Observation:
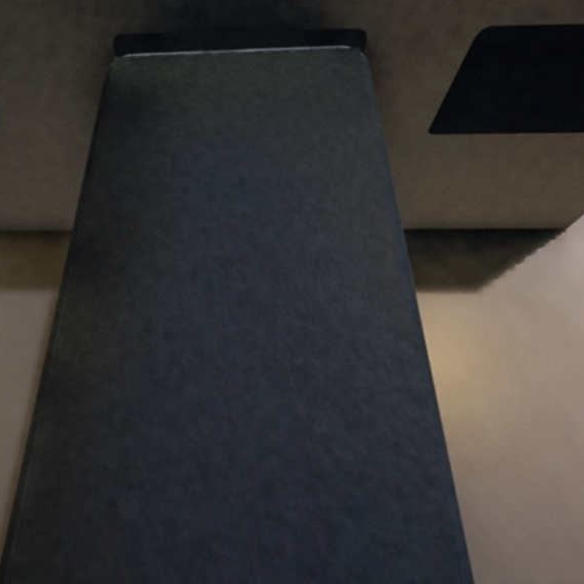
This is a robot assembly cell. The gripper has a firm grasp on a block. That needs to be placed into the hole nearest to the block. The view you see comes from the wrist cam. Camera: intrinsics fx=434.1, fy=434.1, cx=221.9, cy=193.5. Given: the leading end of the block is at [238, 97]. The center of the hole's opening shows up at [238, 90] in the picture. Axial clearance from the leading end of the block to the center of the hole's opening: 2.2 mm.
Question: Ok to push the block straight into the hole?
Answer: Not yet. Tilt the block's tail end 5.0 deg closer to the camera, pivoting on its leading end. Then guide it straight in.
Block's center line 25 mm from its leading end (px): [238, 196]
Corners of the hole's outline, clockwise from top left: [109, 33], [370, 28], [341, 135], [139, 138]
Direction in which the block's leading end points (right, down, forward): [0.02, -0.86, 0.50]
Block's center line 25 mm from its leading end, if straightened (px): [239, 189]
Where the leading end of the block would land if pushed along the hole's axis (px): [238, 90]
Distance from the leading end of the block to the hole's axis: 0.1 mm
